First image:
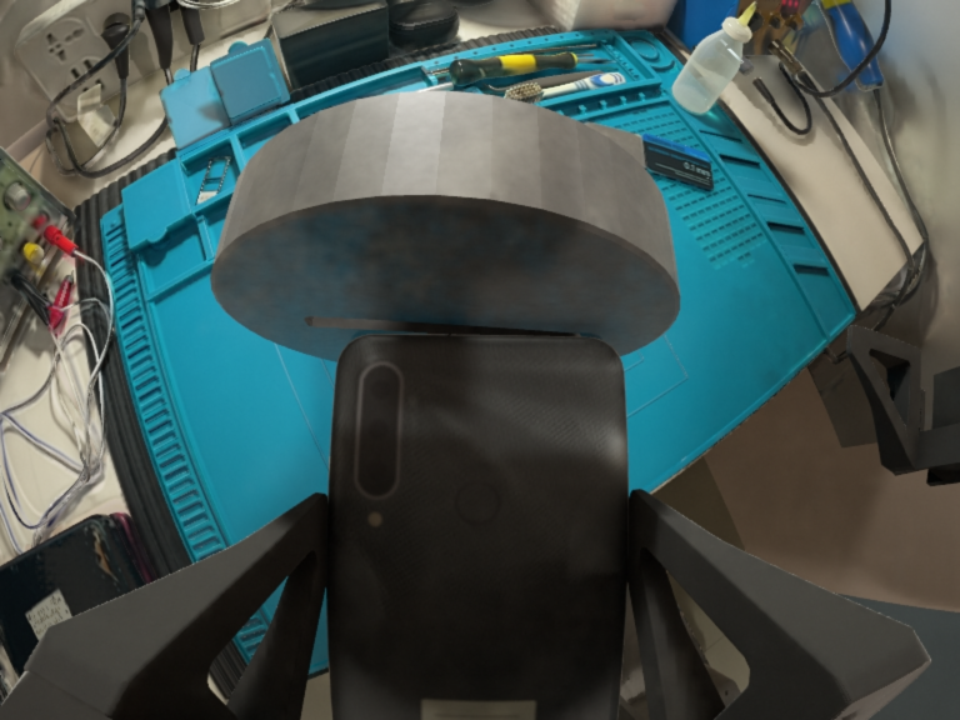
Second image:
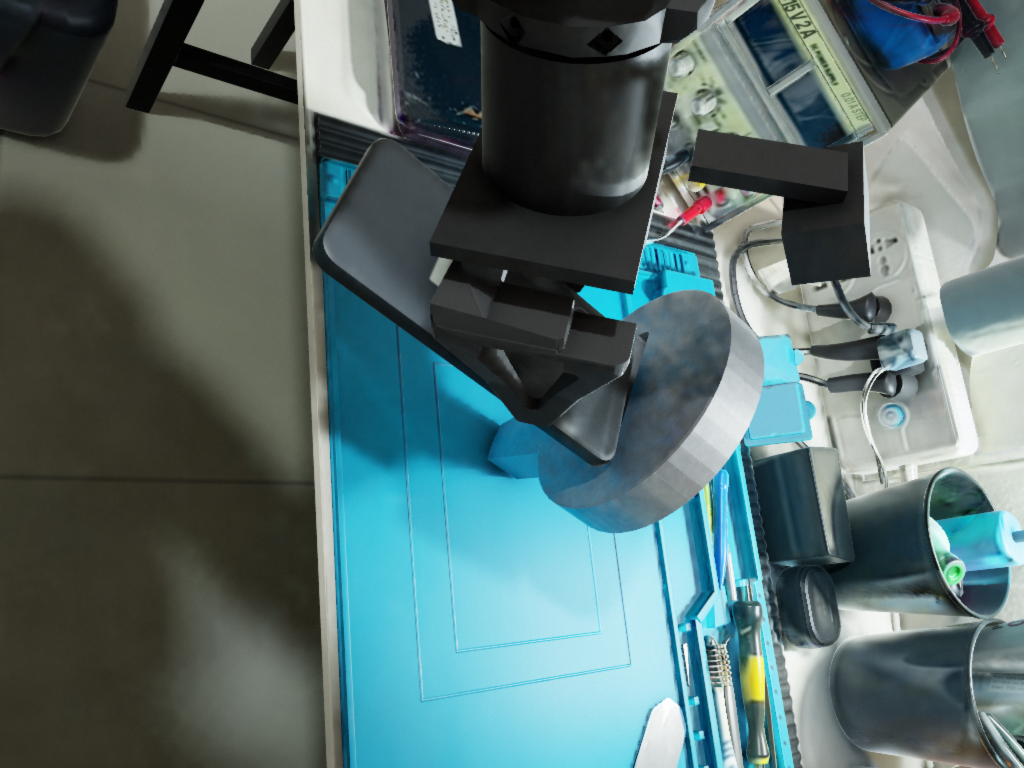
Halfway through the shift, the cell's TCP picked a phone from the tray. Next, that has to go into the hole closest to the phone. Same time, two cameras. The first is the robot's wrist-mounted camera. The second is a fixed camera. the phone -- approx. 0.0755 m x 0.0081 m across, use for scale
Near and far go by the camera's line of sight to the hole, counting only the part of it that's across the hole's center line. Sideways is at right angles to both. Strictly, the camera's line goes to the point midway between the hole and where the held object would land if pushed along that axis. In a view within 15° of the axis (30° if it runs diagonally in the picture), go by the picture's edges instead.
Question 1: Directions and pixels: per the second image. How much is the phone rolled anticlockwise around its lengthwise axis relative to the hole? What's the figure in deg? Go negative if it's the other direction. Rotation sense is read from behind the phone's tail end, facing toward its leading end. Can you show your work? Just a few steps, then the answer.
Across its leading end, its midline runs from [609, 464] to [631, 353]
Matched to the hole, that would run from [603, 466] to [637, 350]
So it's rolled about 7° anticlockwise
Answer: 7

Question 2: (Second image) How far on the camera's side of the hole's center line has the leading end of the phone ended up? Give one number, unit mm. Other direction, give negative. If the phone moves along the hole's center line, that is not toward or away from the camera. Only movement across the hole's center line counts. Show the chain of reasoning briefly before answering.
The second image: leading end at [621, 405], hole at [624, 393]
The first image: leading end at [480, 336], hole at [443, 329]
Let g be the gap along the axis, d the offset away from the second image's camera, and s the offset downward in the second image
s ≈ 5.5 mm
In the second image it looks -2.1 mm out along the axis: 0.87 g + 0.49 d = -2.1
In the first image it looks 9.9 mm across the axis (right is positive): -0.64 d + 0.77 s = 9.9
Solving: g = 2.6 mm, d = -8.9 mm
Answer: 8.9

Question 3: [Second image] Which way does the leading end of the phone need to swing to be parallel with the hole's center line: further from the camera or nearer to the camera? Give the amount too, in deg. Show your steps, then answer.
Leading end at [621, 405]
50 mm back along its center line: [544, 345]
If it were straight, that would be at [543, 344]
The difference has a component of 1.0 px nearer to the camera
At about 0.88 px/mm, that's 1.0 / 0.88 = 1.1 mm
Its tail end leans asin(1.1 / 50) = 1° that way, so its leading end points further from the camera
Answer: 1° nearer
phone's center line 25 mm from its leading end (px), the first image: [479, 432]
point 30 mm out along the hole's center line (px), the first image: [437, 441]
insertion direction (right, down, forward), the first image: [0.03, -0.97, 0.25]
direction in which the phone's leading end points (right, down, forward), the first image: [0.02, -0.96, 0.26]
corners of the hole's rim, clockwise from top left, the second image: [637, 335], [650, 330], [610, 459], [597, 463]
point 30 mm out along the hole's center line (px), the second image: [580, 358]
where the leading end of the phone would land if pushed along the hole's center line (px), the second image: [624, 408]
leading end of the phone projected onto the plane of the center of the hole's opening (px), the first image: [480, 327]

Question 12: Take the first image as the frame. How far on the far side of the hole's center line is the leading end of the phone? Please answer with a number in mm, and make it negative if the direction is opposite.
-2.8

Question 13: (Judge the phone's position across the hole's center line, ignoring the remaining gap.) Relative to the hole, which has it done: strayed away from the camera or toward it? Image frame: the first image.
toward
